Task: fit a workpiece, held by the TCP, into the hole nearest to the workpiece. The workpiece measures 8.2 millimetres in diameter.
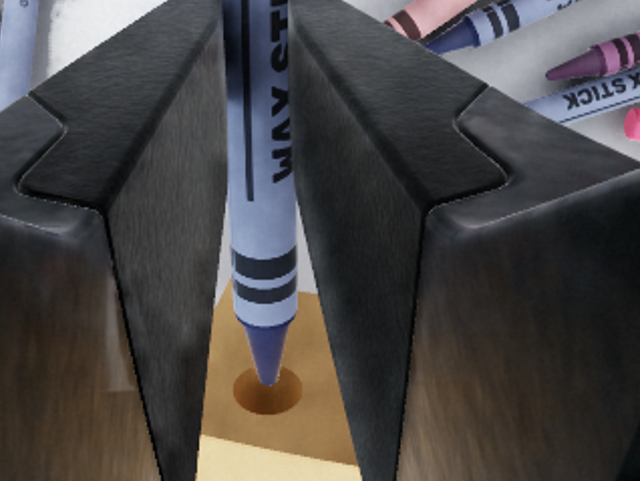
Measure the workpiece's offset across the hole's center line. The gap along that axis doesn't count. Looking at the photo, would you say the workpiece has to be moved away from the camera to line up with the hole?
Yes
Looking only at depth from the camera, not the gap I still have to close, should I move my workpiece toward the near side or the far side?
Toward the far side.
